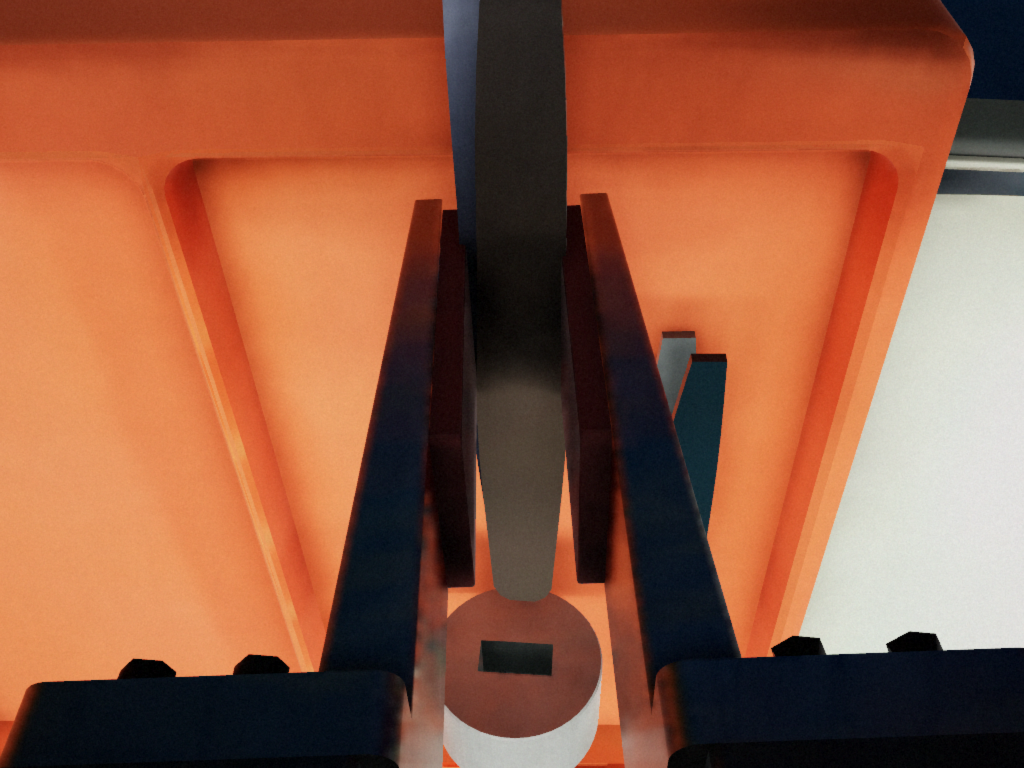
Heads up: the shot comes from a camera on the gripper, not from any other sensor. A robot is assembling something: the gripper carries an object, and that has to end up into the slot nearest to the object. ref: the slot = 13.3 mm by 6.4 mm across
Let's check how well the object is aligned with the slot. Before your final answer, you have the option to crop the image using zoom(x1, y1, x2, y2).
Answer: zoom(390, 390, 730, 730)
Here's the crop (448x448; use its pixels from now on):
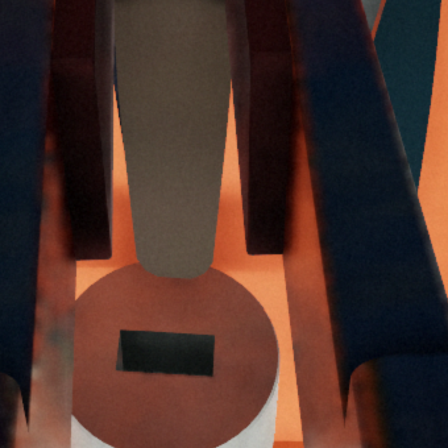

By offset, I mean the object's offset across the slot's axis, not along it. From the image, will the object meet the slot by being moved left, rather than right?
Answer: Yes

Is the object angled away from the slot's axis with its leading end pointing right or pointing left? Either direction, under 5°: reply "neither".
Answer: neither

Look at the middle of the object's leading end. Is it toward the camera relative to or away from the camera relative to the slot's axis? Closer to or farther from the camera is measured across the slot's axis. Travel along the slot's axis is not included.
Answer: away

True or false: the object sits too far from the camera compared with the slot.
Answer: True

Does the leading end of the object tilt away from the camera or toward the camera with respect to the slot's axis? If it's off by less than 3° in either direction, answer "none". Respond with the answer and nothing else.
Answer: none

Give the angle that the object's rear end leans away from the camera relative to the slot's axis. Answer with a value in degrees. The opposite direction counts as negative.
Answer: -2

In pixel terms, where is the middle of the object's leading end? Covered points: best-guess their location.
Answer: (175, 267)

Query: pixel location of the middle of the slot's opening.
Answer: (165, 352)

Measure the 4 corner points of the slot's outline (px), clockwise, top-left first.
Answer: (120, 329), (215, 334), (212, 376), (115, 370)

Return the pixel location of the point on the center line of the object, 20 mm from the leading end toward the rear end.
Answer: (172, 173)

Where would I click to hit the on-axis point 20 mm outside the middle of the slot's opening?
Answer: (162, 268)

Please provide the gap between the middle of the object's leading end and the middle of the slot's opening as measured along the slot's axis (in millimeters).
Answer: 18.1

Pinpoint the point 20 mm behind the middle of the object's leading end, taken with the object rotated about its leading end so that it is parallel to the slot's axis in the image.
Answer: (173, 169)

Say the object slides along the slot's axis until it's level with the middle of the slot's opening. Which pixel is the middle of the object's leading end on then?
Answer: (177, 342)
